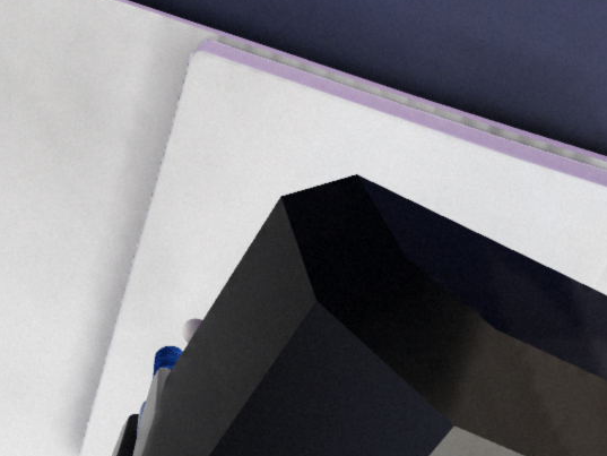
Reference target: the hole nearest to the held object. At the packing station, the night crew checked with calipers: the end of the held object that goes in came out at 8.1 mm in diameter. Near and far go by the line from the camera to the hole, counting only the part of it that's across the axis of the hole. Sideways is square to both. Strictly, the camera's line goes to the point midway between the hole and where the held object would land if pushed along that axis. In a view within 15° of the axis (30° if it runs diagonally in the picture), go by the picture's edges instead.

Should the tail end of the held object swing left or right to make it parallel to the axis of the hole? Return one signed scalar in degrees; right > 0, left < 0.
-14
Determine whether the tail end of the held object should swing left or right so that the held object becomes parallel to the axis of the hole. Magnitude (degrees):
14° left
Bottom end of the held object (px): (169, 357)
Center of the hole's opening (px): (197, 333)
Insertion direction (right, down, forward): [0.28, -0.30, 0.91]
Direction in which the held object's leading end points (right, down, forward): [0.06, -0.37, 0.93]
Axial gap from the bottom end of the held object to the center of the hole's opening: 13.9 mm
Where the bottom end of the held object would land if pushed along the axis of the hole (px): (183, 329)
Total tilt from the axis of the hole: 14°
